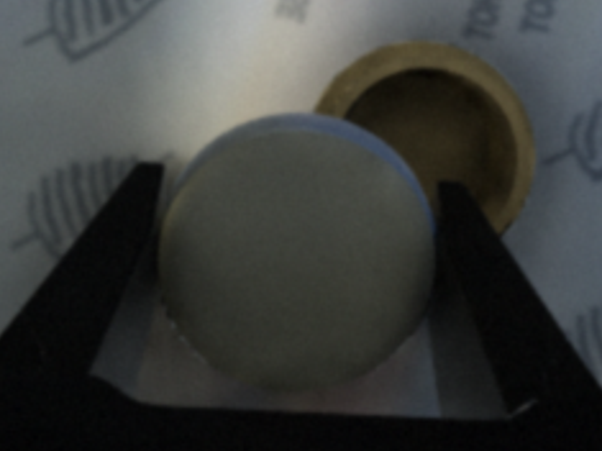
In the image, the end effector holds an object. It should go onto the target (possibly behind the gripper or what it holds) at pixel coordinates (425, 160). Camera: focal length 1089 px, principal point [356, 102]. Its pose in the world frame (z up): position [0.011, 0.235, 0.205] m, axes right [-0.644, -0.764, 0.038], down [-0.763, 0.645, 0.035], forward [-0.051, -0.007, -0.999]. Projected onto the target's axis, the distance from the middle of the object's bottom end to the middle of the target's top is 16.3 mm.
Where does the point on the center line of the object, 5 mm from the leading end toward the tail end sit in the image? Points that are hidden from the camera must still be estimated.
[297, 257]
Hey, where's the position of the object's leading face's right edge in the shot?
[433, 242]
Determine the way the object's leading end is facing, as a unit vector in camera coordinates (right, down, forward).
[-0.06, -0.23, 0.97]
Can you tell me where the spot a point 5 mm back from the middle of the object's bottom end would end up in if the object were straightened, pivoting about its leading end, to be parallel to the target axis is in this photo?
[296, 250]
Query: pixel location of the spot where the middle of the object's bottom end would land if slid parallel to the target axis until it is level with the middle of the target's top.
[298, 227]
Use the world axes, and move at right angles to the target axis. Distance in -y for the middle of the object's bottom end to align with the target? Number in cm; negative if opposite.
2.2
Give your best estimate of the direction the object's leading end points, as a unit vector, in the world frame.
[0.16, -0.11, -0.98]
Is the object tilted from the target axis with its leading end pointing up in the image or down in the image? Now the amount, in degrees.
up, 11.0°
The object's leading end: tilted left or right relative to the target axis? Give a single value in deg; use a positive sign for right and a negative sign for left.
-1.0
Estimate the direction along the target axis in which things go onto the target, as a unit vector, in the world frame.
[0.00, 0.00, -1.00]
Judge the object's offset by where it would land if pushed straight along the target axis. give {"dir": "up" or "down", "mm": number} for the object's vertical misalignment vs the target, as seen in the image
{"dir": "down", "mm": 11}
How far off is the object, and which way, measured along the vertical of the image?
11 mm toward the bottom
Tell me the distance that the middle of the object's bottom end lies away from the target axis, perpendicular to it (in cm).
2.3 cm
